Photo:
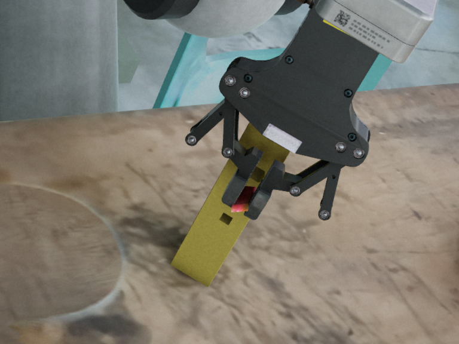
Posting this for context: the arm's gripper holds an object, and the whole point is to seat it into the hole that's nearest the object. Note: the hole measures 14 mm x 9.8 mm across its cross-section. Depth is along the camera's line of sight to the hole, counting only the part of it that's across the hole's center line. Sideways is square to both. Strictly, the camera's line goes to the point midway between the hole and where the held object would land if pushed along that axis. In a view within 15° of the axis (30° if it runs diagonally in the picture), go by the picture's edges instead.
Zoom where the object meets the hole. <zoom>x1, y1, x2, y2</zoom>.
<zoom>200, 130, 300, 230</zoom>
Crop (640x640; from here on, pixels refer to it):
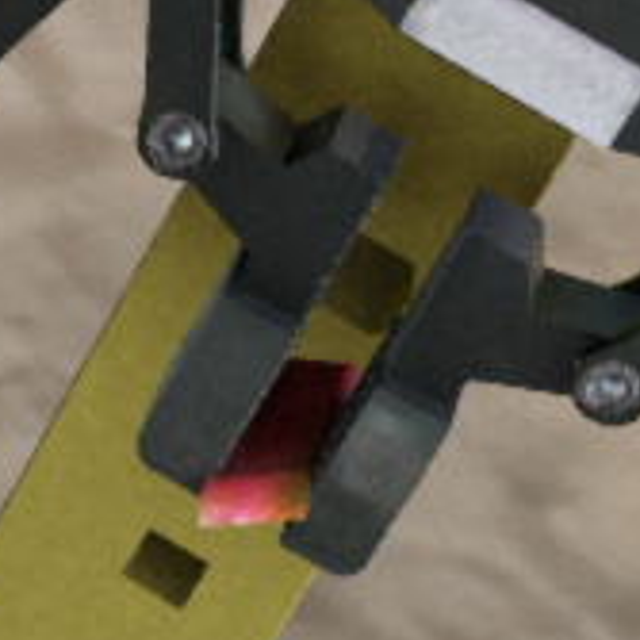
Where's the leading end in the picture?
(312, 372)
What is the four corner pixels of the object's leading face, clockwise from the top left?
(266, 346), (359, 357), (359, 399), (266, 388)
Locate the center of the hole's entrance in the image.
(340, 268)
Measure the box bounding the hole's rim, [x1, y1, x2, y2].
[264, 203, 415, 334]
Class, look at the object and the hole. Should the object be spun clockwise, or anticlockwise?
clockwise
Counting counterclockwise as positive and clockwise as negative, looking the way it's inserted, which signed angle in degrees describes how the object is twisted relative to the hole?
25.4°
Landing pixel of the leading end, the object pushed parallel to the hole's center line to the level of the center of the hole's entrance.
(368, 283)
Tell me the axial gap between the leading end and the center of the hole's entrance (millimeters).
15.9 mm
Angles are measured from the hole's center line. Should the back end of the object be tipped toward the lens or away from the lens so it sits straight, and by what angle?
Away from the lens, 7.7°
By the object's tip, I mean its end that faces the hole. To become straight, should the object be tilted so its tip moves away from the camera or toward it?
It should be tilted so its tip moves toward the camera.
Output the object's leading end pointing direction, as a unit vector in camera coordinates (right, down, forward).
[0.21, -0.46, 0.86]
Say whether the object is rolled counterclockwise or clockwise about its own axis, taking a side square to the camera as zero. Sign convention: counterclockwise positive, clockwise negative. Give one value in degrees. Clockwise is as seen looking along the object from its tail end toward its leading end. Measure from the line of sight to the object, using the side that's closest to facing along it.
19.2
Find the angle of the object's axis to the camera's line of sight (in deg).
30.6°
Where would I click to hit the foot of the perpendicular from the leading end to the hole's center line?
(284, 357)
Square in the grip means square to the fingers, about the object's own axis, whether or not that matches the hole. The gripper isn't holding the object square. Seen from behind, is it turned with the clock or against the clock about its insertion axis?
It's turned against the clock.
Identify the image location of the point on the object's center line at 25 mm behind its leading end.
(256, 505)
